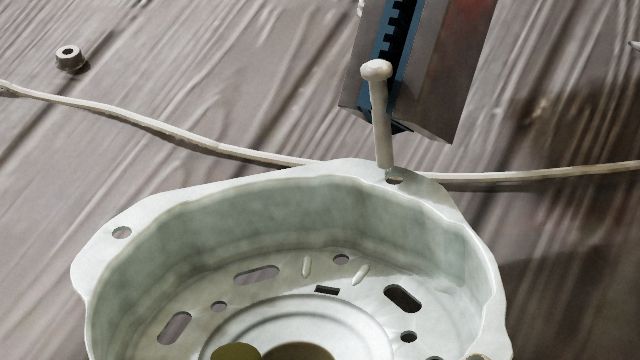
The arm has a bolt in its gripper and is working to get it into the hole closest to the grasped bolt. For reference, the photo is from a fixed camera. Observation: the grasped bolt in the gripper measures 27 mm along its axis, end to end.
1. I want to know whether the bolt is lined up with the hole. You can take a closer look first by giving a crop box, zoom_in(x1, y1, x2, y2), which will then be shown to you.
zoom_in(280, 60, 460, 240)
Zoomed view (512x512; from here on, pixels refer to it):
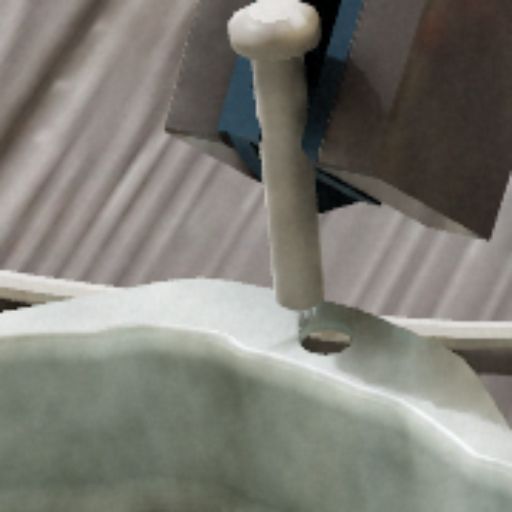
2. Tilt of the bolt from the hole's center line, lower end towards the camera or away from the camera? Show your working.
If it were straight, the bolt would be seen about 52° from end-on
It's seen about 59° from end-on
Its top leans 59 - 52 = 7° away from the camera, so its lower end points towards the camera
=> towards
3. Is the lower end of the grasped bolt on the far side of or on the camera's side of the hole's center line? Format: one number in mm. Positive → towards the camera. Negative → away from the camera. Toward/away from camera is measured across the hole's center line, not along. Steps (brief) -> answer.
Lower end at (300, 302), hole at (326, 337)
Gap along the axis ≈ 1.7 mm
Pushed straight in, it lands at (301, 318)
Its miss has a component of 20.5 px away from the camera
Scale that way ≈ 7.51 px/mm
Offset = 20.5 / 7.51 = 2.7 mm
=> -2.7
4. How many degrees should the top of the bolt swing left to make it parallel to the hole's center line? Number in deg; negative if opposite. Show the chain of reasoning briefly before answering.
Lower end at (300, 302)
20 mm back along its center line: (281, 91)
If it were straight, that would be at (287, 107)
The difference has a component of 6.0 px left
At about 12.43 px/mm, that's 6.0 / 12.43 = 0.5 mm
Its top leans asin(0.5 / 20) = 1° that way, so its lower end points right
=> -1
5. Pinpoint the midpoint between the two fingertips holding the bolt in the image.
(331, 176)
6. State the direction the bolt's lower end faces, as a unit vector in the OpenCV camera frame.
[0.10, 0.85, 0.52]
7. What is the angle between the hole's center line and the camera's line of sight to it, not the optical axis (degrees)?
51°
